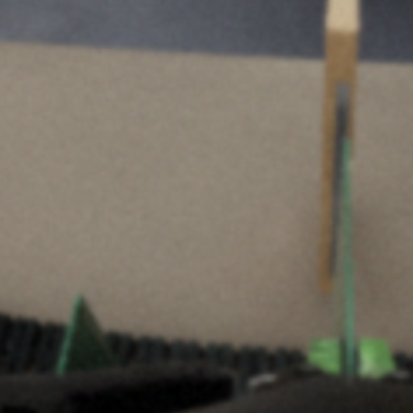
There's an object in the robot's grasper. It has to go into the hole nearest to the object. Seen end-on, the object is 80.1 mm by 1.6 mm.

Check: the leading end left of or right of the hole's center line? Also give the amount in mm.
Right, 0.7 mm

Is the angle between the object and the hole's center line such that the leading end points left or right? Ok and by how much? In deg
Left, 1 degree

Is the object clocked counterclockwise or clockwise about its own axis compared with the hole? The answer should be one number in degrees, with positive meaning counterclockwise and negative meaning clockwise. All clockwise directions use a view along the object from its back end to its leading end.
-2

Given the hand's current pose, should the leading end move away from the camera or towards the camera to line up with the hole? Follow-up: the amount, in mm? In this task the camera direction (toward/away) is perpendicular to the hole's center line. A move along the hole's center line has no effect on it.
Towards, 2.0 mm
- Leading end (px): (339, 228)
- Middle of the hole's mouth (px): (338, 190)
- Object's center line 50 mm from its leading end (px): (339, 311)
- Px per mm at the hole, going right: 2.4
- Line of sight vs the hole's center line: 35 degrees
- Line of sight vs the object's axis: 35 degrees
